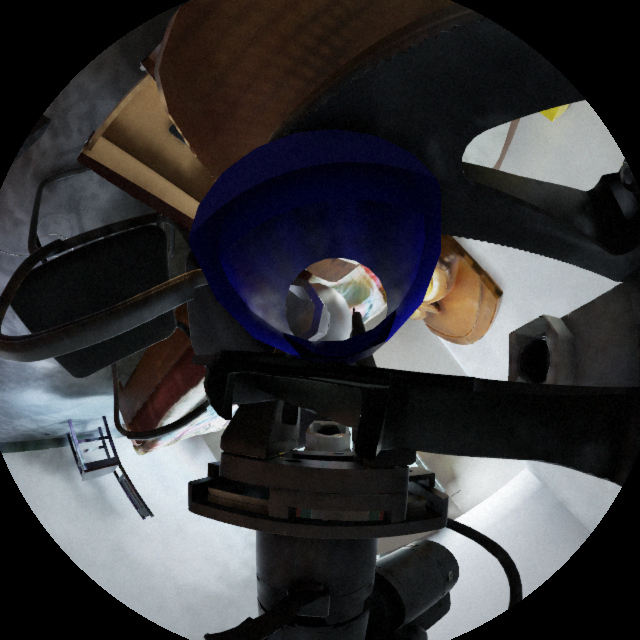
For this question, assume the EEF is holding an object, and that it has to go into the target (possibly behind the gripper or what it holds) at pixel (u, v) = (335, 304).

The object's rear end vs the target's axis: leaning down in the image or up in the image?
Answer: up
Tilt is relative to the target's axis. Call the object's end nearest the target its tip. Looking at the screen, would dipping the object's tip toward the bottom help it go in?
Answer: No
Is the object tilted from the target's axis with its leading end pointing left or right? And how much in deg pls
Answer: 0 deg
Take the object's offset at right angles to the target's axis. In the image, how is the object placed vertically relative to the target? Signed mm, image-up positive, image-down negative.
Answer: +1.1 mm
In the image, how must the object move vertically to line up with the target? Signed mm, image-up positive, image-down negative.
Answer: -1.1 mm
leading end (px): [286, 311]
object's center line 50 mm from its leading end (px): [319, 324]
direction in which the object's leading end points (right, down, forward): [-0.12, -0.07, -0.99]
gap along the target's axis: 7.2 mm
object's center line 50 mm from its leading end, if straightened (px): [319, 344]
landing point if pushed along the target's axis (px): [274, 300]
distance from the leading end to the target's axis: 9.4 mm
